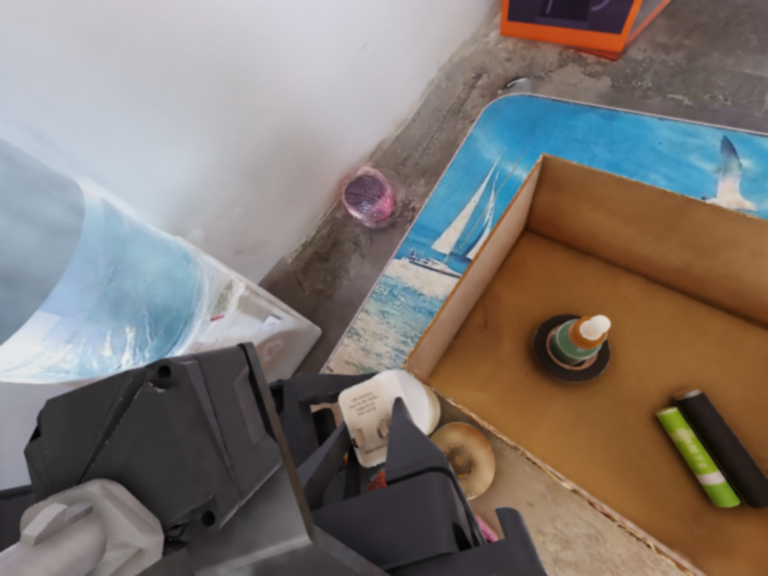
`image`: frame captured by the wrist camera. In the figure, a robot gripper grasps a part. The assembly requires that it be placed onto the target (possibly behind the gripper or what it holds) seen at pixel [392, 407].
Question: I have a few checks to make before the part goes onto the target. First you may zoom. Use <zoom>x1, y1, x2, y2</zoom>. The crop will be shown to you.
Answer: <zoom>290, 350, 450, 510</zoom>
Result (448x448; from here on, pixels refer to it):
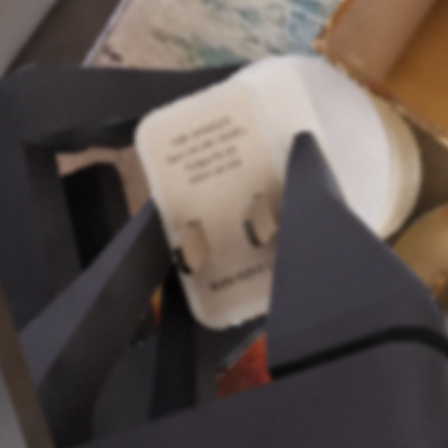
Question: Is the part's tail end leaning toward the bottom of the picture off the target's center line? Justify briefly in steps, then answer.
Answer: Leading end at [274, 158]
50 mm back along its center line: [223, 204]
If it were straight, that would be at [212, 150]
The difference has a component of 54.1 px toward the bottom of the picture
At about 5.96 px/mm, that's 54.1 / 5.96 = 9.1 mm
Its tail end leans asin(9.1 / 50) = 10° that way, so its leading end points toward the top of the picture
Final answer: Yes
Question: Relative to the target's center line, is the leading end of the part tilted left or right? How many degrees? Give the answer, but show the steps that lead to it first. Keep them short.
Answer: Leading end at [274, 158]
50 mm back along its center line: [223, 204]
If it were straight, that would be at [212, 150]
The difference has a component of 10.2 px right
At about 5.33 px/mm, that's 10.2 / 5.33 = 1.9 mm
Its tail end leans asin(1.9 / 50) = 2° that way, so its leading end points left
Final answer: Left, 2°
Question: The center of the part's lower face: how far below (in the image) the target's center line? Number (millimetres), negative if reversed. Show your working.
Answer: Leading end at [274, 158], target at [286, 159]
Gap along the axis ≈ 14.1 mm
Pushed straight on, it lands at [287, 160]
Its miss has a component of 0.7 px toward the bottom of the picture
Scale that way ≈ 4.33 px/mm
Offset = 0.7 / 4.33 = 0.2 mm
Final answer: 0.2
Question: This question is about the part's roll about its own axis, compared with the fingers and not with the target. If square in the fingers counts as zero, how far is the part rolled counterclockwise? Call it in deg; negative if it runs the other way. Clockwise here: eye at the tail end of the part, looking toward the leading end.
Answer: 2
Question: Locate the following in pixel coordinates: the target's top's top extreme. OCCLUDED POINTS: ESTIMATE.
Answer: [285, 55]
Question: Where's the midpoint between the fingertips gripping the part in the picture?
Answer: [247, 180]
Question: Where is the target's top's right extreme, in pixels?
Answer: [389, 159]
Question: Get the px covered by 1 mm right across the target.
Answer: 4.0
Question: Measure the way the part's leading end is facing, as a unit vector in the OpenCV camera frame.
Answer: [0.20, 0.19, 0.96]
